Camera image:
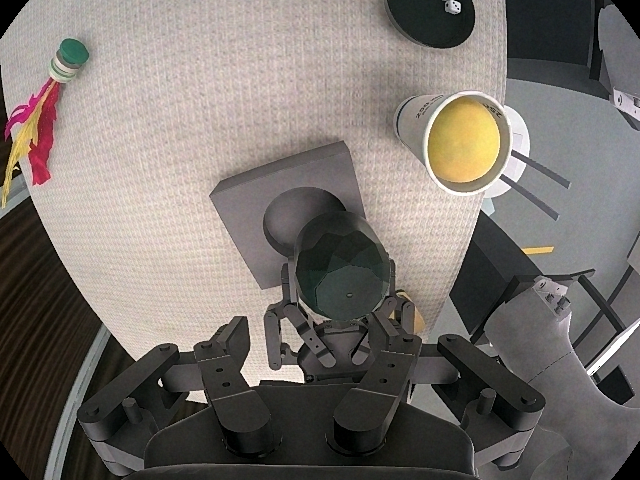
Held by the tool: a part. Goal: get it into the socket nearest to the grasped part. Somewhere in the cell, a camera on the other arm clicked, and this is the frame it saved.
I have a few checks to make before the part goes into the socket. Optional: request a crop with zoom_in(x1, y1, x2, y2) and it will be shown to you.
zoom_in(210, 120, 450, 360)
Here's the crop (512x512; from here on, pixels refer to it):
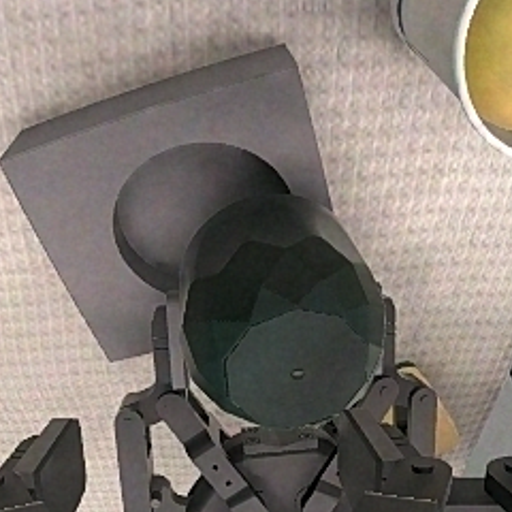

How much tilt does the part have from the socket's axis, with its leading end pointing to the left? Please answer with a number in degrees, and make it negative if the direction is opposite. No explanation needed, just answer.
1

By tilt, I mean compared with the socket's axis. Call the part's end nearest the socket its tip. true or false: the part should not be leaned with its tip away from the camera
true

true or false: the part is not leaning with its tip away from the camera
false

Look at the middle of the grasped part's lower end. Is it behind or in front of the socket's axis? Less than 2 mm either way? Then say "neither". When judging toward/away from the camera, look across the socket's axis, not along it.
behind

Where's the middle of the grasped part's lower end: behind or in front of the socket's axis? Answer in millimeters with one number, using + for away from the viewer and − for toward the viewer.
20

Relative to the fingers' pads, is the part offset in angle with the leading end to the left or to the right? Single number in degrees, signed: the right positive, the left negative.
1
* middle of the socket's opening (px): x=205, y=228
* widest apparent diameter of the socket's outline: 184 px
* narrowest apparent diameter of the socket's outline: 158 px
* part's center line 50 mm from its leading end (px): x=289, y=345
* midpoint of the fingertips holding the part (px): x=273, y=284
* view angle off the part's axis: 27 degrees
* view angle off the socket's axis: 31 degrees
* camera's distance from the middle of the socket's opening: 23.1 cm
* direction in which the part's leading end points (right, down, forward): [-0.06, -0.40, 0.92]
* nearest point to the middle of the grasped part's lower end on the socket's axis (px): x=205, y=246
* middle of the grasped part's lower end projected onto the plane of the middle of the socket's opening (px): x=268, y=262
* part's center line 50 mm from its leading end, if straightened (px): x=286, y=367
